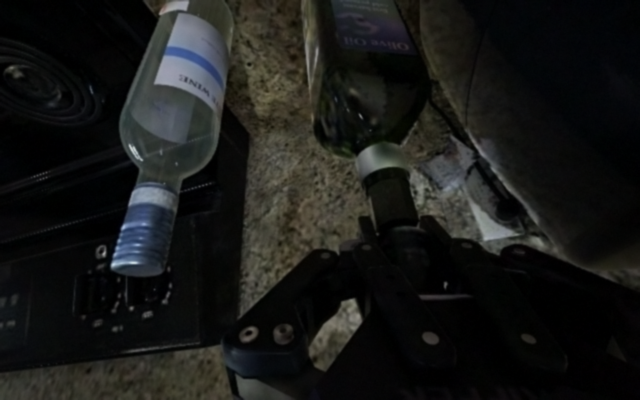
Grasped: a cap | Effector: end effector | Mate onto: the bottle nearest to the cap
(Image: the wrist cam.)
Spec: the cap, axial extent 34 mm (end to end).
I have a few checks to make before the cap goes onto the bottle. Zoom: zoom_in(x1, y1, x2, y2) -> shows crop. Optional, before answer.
zoom_in(320, 180, 440, 300)
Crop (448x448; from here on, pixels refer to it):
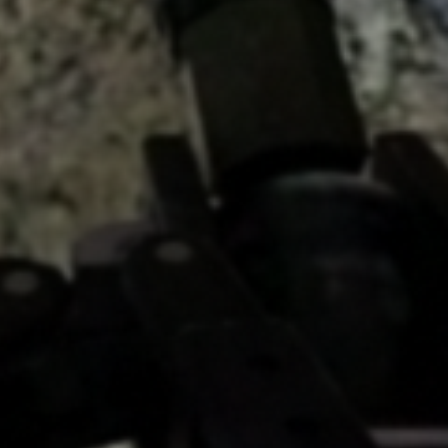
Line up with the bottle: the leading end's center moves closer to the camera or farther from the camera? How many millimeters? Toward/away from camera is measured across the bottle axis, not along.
farther, 2.6 mm
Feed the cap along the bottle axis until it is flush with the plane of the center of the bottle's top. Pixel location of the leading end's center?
(285, 168)
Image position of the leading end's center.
(301, 236)
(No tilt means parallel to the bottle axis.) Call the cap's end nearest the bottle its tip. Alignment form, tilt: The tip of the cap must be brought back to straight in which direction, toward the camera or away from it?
The tip must be brought back 12.7° toward the camera.
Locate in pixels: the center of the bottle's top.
(287, 175)
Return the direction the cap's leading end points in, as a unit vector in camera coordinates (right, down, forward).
[0.01, -0.74, 0.68]
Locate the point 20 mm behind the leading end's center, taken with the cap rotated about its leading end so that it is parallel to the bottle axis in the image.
(335, 374)
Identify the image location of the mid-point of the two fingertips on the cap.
(278, 186)
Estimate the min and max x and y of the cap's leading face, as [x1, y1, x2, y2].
[195, 172, 412, 292]
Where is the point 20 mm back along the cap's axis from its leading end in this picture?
(329, 363)
